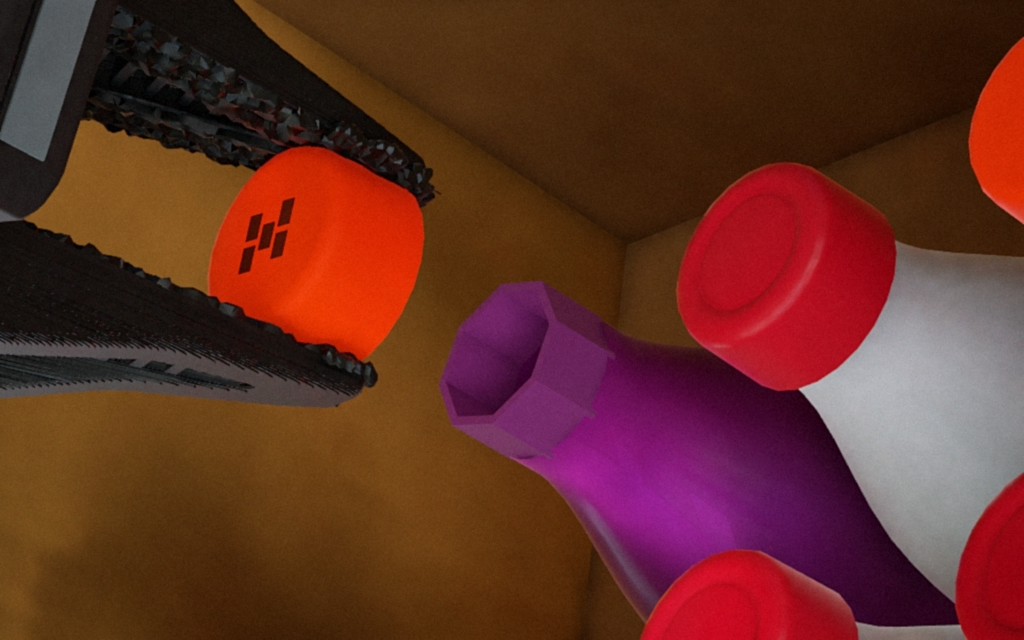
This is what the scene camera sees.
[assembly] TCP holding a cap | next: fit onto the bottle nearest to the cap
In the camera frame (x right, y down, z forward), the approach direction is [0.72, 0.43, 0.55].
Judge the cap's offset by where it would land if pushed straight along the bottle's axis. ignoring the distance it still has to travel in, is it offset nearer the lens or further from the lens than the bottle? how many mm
nearer the lens, 3 mm
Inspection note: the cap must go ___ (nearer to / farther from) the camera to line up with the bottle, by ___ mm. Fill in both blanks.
Farther from, 3 mm
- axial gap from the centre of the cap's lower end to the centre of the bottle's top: 29 mm
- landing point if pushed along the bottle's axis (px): (501, 367)
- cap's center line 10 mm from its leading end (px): (299, 252)
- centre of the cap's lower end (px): (353, 279)
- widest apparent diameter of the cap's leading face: 212 px
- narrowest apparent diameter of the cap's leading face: 114 px
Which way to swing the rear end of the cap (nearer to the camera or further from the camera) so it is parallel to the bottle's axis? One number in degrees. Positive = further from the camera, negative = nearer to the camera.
2
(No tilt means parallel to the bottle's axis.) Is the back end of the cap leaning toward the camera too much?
Yes
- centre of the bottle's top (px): (496, 353)
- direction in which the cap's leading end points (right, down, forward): [0.73, 0.37, 0.57]
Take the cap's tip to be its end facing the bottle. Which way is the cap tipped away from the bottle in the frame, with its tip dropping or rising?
rising
